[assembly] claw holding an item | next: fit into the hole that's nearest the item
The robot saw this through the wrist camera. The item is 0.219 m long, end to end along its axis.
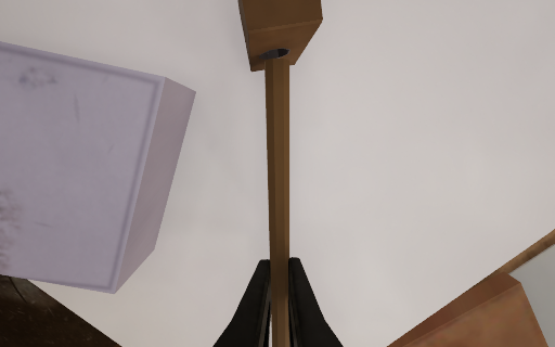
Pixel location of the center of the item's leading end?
[276, 61]
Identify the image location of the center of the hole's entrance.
[274, 54]
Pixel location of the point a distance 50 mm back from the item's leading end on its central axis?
[278, 196]
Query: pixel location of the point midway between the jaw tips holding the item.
[279, 266]
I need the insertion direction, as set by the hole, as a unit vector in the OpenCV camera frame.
[-0.18, -0.96, -0.23]
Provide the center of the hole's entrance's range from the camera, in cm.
8.7 cm
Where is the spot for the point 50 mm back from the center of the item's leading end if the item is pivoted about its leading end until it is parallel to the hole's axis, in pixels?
[298, 195]
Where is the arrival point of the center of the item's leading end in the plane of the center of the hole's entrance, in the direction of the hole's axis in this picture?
[275, 52]
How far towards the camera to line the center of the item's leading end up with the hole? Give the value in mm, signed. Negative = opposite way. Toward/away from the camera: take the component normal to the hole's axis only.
-2
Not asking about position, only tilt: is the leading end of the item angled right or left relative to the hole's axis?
right
